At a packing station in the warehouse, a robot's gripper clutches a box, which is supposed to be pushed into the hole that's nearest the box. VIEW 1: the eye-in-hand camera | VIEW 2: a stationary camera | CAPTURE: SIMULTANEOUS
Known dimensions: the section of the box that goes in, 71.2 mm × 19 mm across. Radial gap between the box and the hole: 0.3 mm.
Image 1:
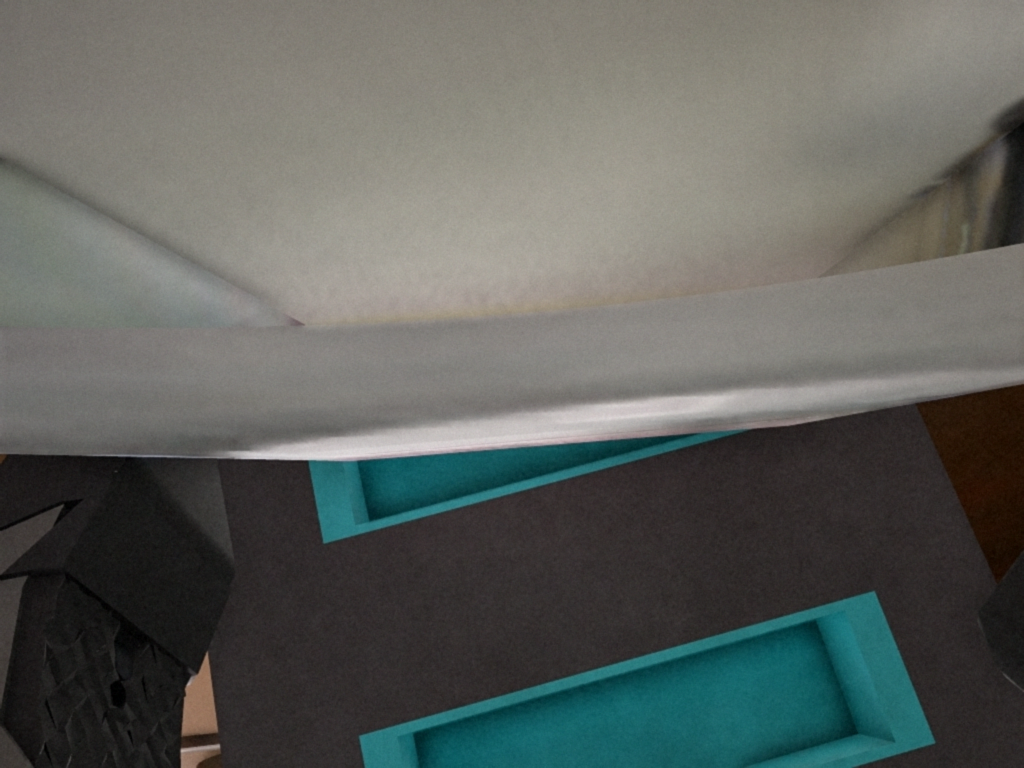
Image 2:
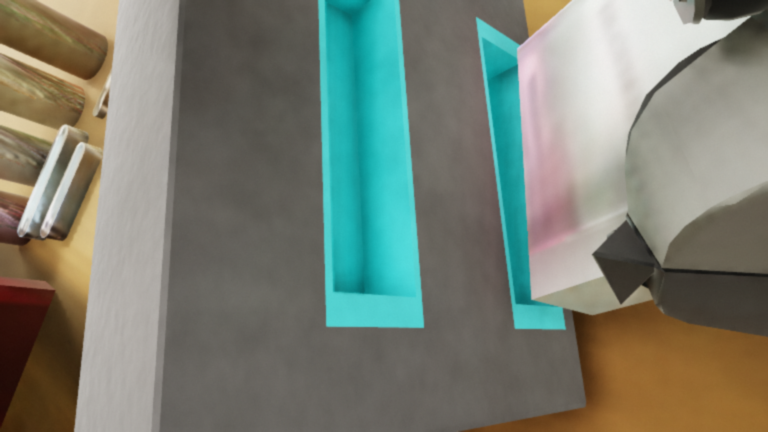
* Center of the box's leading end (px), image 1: [562, 385]
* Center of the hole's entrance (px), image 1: [549, 415]
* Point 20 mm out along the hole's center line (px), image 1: [551, 376]
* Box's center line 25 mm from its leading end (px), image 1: [566, 366]
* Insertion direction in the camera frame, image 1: [0.03, 0.32, 0.95]
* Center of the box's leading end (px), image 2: [551, 170]
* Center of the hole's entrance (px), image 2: [519, 168]
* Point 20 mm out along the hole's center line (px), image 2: [592, 142]
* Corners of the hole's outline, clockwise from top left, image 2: [481, 36], [522, 61], [559, 307], [515, 304]
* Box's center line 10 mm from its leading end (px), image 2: [583, 153]
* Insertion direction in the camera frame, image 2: [-0.67, 0.24, 0.70]
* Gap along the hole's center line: 8 mm
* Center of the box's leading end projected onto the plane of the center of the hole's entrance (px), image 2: [525, 179]
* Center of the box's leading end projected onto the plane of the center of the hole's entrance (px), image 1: [561, 399]
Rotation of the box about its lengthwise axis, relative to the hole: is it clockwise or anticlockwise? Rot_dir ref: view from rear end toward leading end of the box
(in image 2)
Clockwise
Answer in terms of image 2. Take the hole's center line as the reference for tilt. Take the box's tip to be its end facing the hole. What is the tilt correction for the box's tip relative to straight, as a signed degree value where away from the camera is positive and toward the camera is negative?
-10°
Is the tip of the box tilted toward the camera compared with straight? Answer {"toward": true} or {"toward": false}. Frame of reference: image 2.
{"toward": false}
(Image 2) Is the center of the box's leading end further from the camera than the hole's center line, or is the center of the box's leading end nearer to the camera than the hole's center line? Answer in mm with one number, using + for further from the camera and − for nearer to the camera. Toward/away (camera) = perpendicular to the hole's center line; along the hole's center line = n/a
1
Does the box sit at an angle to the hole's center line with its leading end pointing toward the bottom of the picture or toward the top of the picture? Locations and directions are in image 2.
Down
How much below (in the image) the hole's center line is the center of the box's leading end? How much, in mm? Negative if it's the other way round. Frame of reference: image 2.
3
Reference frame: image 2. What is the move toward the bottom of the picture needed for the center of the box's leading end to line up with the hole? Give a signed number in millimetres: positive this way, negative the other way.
-3
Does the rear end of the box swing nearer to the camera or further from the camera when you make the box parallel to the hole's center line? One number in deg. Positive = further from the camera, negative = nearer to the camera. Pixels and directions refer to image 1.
13
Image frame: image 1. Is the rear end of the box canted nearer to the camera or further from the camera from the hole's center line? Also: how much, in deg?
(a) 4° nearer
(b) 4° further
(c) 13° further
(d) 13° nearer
d
